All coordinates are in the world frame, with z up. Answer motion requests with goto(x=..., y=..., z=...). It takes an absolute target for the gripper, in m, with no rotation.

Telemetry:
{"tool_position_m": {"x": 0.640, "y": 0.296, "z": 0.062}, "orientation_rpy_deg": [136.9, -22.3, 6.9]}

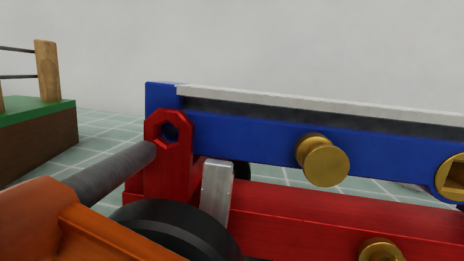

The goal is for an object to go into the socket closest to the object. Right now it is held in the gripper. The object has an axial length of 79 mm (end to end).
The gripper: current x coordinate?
0.640
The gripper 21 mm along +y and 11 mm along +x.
goto(x=0.651, y=0.317, z=0.062)
